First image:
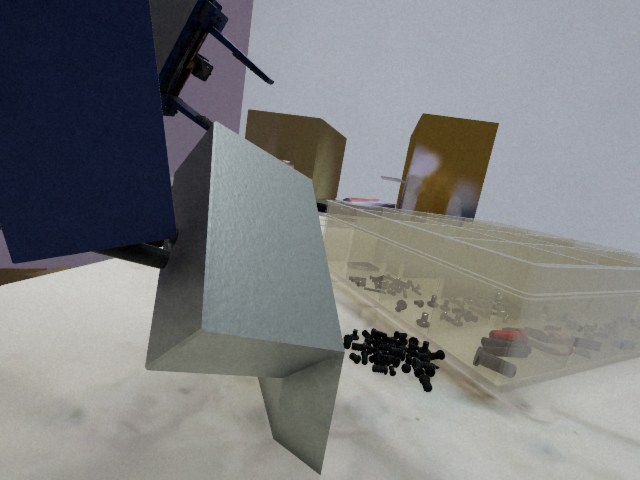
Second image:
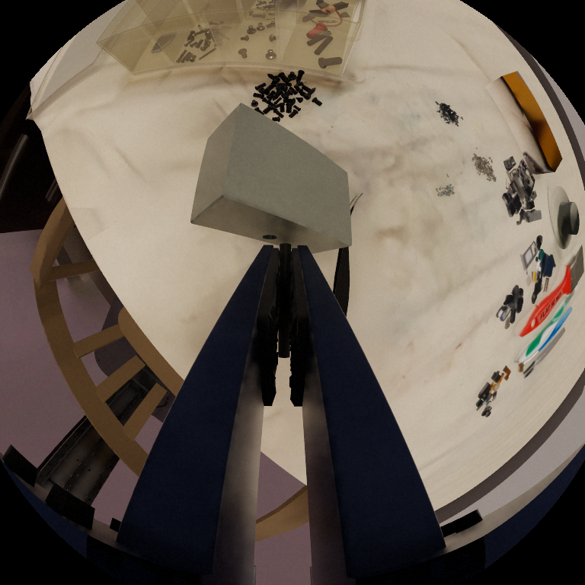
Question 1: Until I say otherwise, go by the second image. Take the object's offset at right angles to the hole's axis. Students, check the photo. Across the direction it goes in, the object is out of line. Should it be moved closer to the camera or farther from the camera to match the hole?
Closer
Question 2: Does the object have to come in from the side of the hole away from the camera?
Yes
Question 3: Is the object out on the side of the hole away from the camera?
Yes
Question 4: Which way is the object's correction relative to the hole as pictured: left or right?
Left
